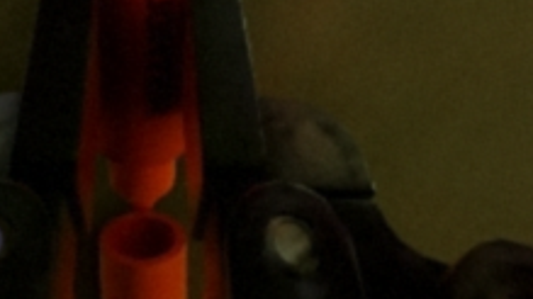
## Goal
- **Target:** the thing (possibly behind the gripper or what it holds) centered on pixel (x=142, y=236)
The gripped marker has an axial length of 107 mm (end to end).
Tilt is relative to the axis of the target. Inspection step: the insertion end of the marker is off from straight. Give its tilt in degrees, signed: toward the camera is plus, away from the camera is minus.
-15.1°
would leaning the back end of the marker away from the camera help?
yes
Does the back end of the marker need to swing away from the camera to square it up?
Yes
